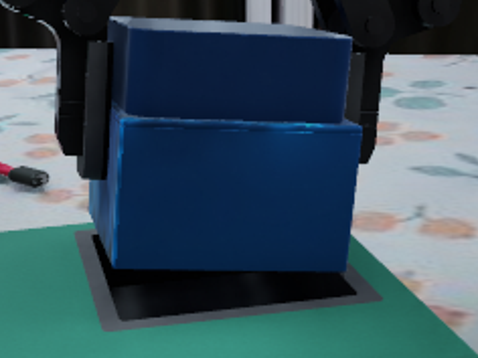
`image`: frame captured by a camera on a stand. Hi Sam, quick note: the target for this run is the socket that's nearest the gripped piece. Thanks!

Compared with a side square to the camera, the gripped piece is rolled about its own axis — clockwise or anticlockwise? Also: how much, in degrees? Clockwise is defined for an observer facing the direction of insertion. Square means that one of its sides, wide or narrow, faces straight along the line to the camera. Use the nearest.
13.9 deg anticlockwise
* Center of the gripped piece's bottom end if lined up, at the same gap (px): [211, 240]
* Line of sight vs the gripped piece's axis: 74.8 deg
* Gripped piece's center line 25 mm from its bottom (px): [212, 153]
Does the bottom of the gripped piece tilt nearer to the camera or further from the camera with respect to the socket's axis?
Nearer
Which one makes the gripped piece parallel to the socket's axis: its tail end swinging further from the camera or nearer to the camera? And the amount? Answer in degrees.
6.3 deg nearer
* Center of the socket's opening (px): [212, 262]
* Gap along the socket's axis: 6.8 mm
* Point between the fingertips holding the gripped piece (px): [211, 172]
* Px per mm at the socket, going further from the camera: 1.3
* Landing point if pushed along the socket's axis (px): [206, 259]
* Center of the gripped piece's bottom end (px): [205, 237]
